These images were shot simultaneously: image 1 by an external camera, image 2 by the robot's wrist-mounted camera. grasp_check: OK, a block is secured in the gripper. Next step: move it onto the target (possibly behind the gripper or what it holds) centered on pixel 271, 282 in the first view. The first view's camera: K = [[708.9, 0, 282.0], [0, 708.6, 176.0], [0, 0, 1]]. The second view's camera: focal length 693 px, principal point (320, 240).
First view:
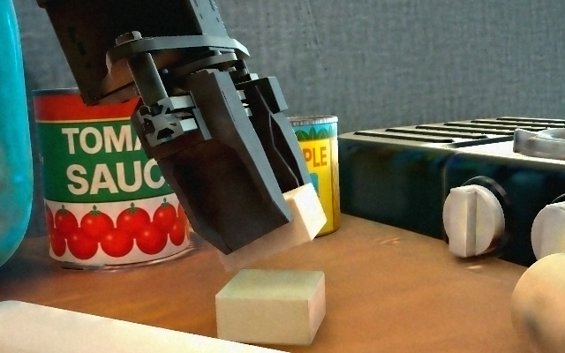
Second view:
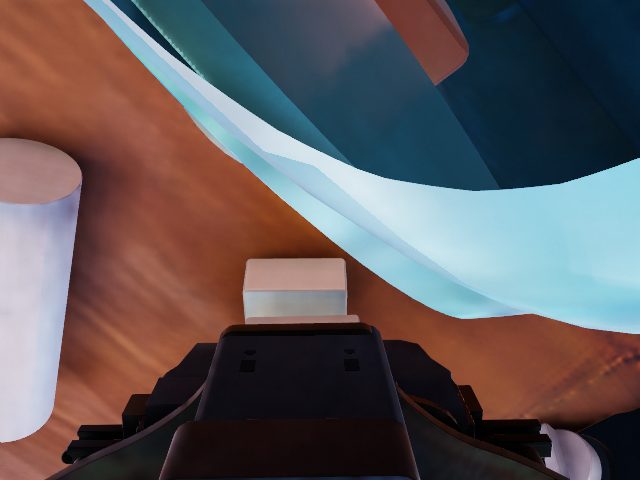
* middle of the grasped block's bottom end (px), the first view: (279, 246)
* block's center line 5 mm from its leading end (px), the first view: (273, 232)
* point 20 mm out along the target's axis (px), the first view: (269, 222)
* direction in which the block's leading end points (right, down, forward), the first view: [0.39, 0.92, 0.04]
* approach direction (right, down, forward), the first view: [0.04, 0.99, 0.15]
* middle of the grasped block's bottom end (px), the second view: (303, 364)
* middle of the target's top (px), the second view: (295, 329)
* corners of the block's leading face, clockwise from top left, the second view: (245, 316), (358, 313), (359, 410), (250, 413)
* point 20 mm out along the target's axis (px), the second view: (294, 381)
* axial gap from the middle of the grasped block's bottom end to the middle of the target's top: 11.4 mm
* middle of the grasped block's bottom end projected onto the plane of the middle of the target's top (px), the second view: (304, 336)
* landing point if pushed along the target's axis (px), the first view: (281, 280)
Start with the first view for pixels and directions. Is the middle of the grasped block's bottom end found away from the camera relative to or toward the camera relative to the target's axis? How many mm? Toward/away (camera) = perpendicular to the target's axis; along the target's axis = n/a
1.6 mm away
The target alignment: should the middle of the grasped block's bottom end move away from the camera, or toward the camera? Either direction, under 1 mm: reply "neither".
toward
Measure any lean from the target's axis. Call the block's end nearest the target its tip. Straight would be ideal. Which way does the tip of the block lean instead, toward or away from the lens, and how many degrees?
Toward the lens, 6°
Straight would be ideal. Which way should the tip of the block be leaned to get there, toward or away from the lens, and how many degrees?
Away from the lens, 6°
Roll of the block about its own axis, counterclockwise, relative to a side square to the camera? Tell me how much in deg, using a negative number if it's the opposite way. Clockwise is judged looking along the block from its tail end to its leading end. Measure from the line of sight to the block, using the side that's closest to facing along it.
-17
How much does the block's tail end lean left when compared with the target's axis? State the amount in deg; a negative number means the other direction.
20
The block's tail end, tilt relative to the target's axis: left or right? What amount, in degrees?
20 deg left
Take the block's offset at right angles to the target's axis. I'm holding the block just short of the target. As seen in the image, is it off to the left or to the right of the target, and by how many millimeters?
To the right, 3.1 mm
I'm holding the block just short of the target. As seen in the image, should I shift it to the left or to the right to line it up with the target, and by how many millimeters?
To the left, 3.1 mm
